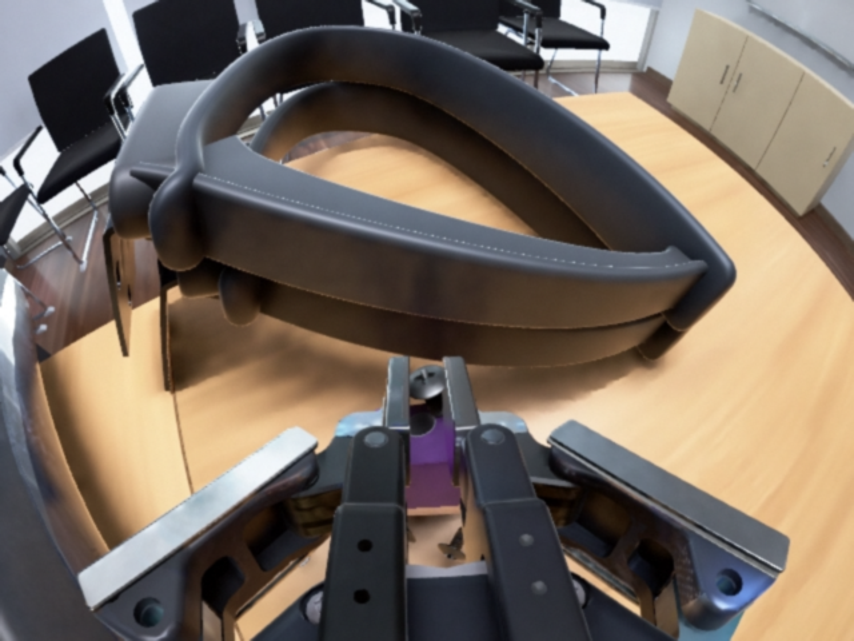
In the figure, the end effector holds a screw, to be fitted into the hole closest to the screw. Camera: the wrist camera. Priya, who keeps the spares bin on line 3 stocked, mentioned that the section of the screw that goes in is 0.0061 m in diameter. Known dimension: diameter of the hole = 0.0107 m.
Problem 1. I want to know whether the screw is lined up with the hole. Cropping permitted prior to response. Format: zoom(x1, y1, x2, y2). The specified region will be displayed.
zoom(380, 320, 520, 460)
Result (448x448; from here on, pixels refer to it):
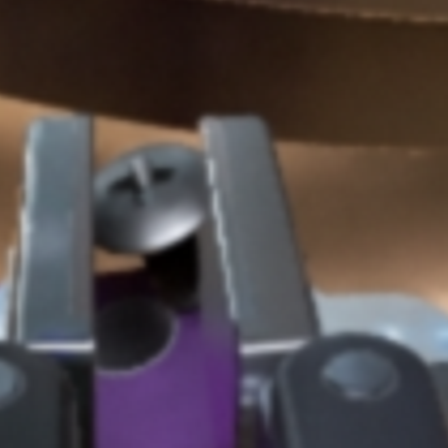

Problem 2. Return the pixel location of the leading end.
(189, 296)

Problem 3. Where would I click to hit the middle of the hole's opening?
(127, 334)

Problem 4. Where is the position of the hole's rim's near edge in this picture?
(139, 367)

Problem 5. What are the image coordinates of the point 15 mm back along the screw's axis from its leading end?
(151, 203)

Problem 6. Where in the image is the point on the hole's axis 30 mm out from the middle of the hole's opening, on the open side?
(36, 124)

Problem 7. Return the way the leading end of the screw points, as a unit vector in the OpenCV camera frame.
[0.28, 0.78, 0.57]

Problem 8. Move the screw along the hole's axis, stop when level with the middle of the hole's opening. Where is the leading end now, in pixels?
(194, 309)

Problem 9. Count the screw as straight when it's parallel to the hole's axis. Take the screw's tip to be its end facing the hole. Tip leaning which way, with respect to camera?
Away from the camera.

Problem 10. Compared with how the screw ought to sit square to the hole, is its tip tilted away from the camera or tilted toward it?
Away from the camera

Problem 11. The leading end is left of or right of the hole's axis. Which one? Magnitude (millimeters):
right, 7.9 mm

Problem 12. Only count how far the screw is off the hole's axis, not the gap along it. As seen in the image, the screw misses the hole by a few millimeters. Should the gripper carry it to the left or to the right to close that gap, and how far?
To the left, 7.9 mm
